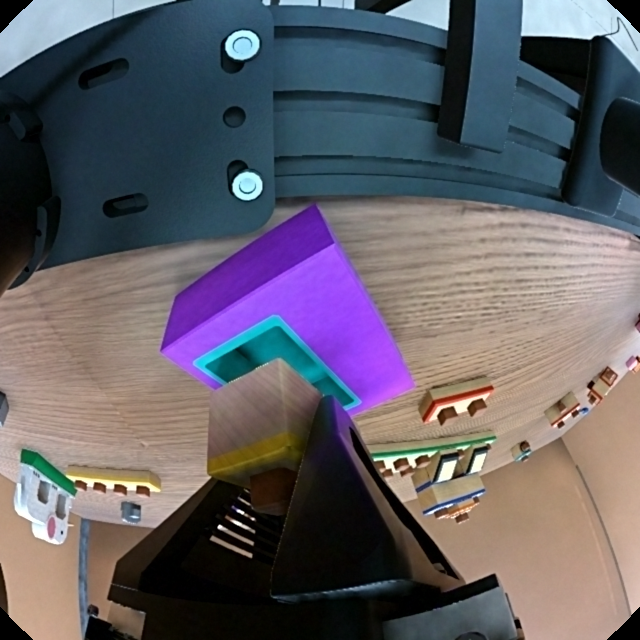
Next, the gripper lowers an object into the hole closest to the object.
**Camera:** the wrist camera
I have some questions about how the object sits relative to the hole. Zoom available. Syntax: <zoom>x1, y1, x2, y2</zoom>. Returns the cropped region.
<zoom>130, 230, 410, 510</zoom>
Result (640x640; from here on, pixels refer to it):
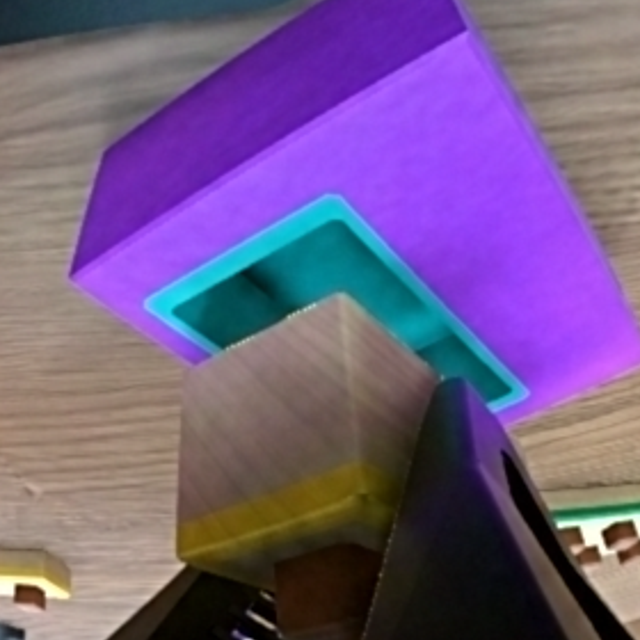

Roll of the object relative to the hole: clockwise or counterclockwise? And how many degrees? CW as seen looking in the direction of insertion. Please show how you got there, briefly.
Across its leading end, its midline runs from (303, 443) to (450, 380)
Matched to the hole, that would run from (303, 443) to (451, 380)
So it's rolled about 1° counterclockwise
Final answer: 1° counterclockwise

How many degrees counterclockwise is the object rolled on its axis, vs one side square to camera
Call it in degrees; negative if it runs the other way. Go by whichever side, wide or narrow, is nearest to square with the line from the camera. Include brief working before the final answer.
Across its leading end, its midline runs from (303, 443) to (450, 380)
Square to the camera, that would run from (285, 423) to (461, 402)
So it's rolled about 30° counterclockwise
Final answer: 30

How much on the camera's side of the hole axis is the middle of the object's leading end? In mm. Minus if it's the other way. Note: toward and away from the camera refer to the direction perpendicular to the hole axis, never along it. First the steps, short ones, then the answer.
Leading end at (373, 414), hole at (362, 360)
Gap along the axis ≈ 13.5 mm
Pushed straight in, it lands at (364, 352)
Its miss has a component of 6.9 px towards the camera
Scale that way ≈ 2.98 px/mm
Offset = 6.9 / 2.98 = 2.3 mm
Final answer: 2.3

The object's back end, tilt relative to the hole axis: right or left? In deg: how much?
1° left
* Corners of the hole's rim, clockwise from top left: (167, 311), (338, 215), (514, 391), (378, 449)
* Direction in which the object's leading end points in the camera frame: [-0.17, -0.66, 0.73]
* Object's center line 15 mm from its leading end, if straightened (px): (385, 490)
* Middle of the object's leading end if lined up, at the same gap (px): (370, 420)
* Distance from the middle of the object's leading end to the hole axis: 2.4 mm
